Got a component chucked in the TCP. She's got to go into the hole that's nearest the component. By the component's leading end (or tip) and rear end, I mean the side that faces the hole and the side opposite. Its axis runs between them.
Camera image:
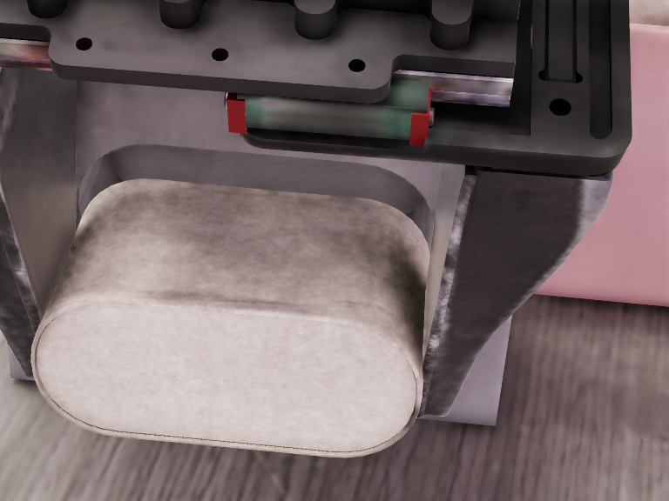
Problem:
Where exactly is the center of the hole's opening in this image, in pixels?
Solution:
(255, 221)

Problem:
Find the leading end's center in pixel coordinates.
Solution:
(254, 253)

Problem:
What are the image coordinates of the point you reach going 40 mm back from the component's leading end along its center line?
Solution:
(227, 371)

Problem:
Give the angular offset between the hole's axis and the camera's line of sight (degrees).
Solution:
37 degrees

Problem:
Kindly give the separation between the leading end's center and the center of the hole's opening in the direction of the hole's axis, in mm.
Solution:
7.9 mm

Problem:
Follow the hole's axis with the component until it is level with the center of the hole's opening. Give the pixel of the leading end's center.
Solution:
(259, 230)

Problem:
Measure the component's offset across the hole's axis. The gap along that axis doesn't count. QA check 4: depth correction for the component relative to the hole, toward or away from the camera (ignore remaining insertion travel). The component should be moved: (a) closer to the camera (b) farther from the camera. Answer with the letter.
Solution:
a

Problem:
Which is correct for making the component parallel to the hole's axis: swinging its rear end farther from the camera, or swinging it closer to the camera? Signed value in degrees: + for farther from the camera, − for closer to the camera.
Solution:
4

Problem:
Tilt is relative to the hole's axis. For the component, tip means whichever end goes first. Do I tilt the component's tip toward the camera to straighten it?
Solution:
Yes.

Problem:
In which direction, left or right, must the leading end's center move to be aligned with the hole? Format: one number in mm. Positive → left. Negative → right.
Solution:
1.1

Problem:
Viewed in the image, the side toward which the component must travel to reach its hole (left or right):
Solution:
Left

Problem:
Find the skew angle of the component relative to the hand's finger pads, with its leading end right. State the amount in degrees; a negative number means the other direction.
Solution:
0

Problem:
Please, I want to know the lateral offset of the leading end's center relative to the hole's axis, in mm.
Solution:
2.2 mm
